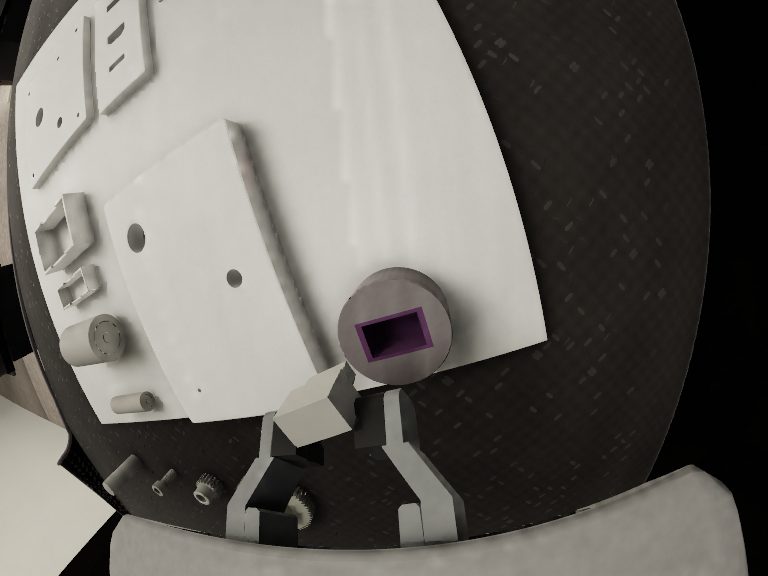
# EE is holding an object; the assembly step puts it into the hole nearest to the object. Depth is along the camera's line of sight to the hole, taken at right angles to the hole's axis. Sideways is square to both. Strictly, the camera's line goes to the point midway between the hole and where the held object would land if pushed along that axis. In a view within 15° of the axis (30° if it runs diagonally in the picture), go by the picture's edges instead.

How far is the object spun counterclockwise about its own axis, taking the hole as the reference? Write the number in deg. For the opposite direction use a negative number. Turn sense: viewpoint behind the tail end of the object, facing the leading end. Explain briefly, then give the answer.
Across its leading end, its midline runs from (327, 369) to (339, 387)
Matched to the hole, that would run from (329, 369) to (337, 388)
So it's rolled about 12° counterclockwise
Answer: 12
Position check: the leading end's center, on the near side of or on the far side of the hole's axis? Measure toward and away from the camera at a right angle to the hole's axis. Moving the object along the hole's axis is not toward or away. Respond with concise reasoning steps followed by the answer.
Leading end at (333, 378), hole at (394, 335)
Gap along the axis ≈ 26.8 mm
Pushed straight in, it lands at (350, 347)
Its miss has a component of 26.5 px to the far side
Scale that way ≈ 2.17 px/mm
Offset = 26.5 / 2.17 = 12.2 mm
Answer: Far side
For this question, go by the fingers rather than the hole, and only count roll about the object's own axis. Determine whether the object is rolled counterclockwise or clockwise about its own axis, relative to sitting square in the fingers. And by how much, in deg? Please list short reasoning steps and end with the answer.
Across its leading end, its midline runs from (327, 369) to (339, 387)
Square in the fingers, that would run from (329, 369) to (337, 388)
So it's rolled about 12° counterclockwise
Answer: Counterclockwise, 12 degrees
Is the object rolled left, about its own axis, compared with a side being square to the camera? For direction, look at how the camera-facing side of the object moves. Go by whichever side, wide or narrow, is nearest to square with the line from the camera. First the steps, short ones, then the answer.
Across its leading end, its midline runs from (327, 369) to (339, 387)
Square to the camera, that would run from (323, 373) to (343, 384)
So it's rolled about 34° right
Answer: No
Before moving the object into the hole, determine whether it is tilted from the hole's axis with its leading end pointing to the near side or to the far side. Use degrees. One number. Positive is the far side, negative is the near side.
-1
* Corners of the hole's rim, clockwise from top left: (361, 326), (416, 311), (426, 344), (372, 358)
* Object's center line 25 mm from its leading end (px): (311, 422)
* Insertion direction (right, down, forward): [0.12, -0.25, 0.96]
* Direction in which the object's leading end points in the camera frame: [0.13, -0.28, 0.95]
